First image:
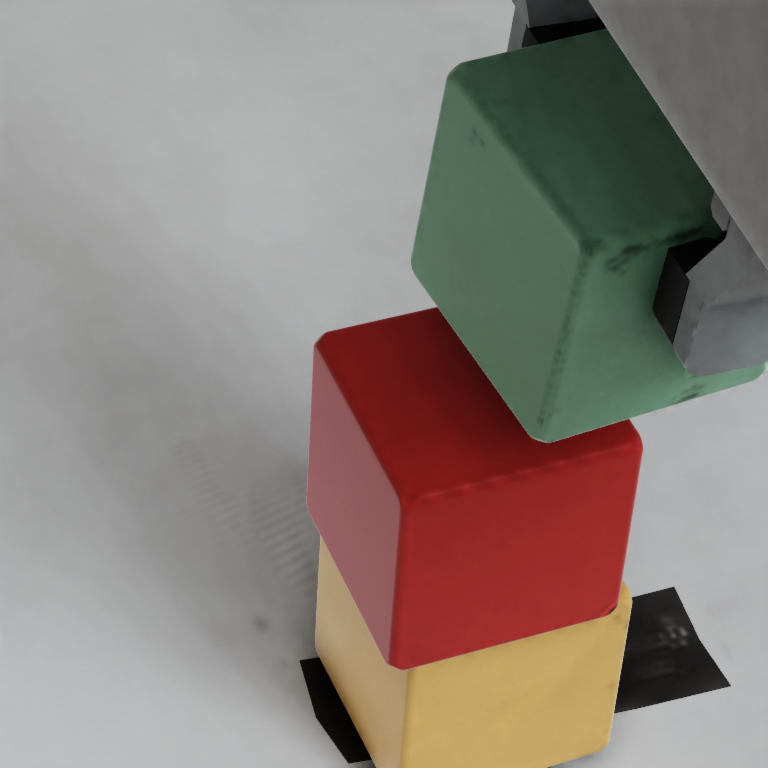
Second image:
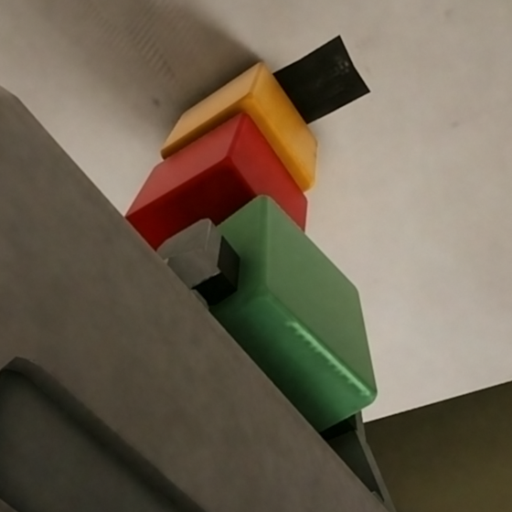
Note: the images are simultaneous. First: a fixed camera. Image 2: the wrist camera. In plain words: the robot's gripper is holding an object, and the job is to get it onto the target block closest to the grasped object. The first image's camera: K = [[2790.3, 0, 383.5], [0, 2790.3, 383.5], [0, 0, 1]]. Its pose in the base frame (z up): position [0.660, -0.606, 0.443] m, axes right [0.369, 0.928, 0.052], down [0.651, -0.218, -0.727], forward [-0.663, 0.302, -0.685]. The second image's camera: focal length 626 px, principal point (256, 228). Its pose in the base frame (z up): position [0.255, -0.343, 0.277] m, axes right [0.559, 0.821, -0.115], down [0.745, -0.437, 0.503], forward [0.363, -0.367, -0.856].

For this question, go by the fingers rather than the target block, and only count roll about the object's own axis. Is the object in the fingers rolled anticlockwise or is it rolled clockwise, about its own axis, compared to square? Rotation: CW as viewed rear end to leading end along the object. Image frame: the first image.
Anticlockwise
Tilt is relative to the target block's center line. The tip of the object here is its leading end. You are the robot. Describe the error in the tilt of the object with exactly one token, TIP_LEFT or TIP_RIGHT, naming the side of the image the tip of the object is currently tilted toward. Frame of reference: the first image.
TIP_LEFT
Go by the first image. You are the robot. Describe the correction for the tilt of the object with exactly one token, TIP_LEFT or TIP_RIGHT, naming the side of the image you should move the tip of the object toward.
TIP_RIGHT
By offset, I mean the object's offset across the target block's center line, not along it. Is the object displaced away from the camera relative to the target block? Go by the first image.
No
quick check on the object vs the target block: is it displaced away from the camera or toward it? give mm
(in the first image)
toward the camera, 2.5 mm
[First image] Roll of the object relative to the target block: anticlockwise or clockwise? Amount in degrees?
Anticlockwise, 6°
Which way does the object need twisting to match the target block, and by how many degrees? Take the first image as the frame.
Clockwise, 6°
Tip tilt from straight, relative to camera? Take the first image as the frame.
2° away from the camera.
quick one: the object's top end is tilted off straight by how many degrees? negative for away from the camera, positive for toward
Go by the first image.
+2°
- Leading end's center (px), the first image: (584, 324)
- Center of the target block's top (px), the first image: (476, 385)
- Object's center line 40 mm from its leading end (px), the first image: (629, 154)
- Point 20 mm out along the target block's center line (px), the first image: (485, 303)
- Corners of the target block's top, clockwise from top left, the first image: (310, 331), (543, 278), (648, 441), (404, 502)
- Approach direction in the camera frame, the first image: [-0.05, 0.73, 0.68]
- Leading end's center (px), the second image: (255, 281)
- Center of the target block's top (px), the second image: (211, 242)
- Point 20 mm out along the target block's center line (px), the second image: (200, 275)
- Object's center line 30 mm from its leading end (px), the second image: (253, 345)
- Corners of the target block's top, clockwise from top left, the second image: (118, 222), (227, 157), (304, 263), (197, 315)
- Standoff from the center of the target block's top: 20.1 mm
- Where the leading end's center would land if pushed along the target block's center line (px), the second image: (262, 247)
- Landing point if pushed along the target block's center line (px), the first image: (572, 406)
